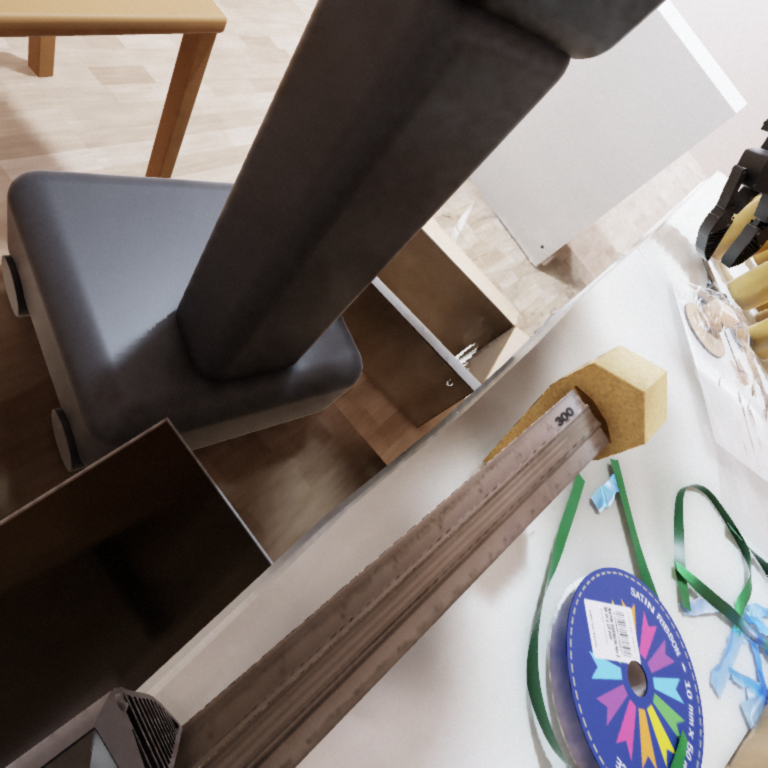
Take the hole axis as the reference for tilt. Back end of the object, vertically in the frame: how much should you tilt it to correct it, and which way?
13°, up
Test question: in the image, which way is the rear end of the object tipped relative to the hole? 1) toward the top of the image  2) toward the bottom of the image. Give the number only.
2
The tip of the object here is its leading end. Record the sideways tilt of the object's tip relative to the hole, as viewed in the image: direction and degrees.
Right, 5°
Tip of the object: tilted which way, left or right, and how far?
5° to the right
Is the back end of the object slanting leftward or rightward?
It slants leftward.
